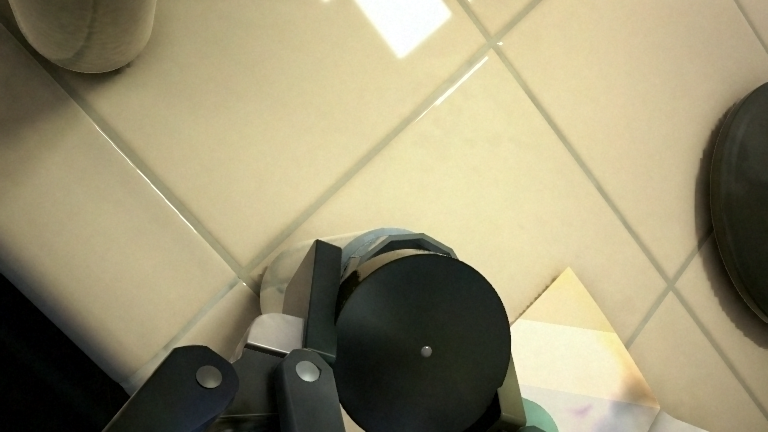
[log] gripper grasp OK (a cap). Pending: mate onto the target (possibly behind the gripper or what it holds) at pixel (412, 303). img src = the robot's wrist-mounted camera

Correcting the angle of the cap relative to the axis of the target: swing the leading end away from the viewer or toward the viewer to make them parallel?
Toward

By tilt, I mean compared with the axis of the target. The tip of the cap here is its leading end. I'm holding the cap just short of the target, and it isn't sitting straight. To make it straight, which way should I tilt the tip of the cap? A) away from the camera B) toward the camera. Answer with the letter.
B

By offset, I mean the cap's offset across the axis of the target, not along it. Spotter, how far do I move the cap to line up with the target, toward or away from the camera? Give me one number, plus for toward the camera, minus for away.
-6.1 mm

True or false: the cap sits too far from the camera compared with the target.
False

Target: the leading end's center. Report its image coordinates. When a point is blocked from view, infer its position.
x=407, y=339

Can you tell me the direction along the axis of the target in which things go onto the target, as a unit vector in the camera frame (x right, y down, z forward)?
[-0.41, 0.09, 0.91]

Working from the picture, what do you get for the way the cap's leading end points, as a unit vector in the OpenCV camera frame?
[-0.31, -0.05, 0.95]

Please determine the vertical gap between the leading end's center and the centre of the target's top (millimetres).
11.5 mm

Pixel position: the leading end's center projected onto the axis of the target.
x=433, y=305

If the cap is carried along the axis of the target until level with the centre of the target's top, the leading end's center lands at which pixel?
x=387, y=335
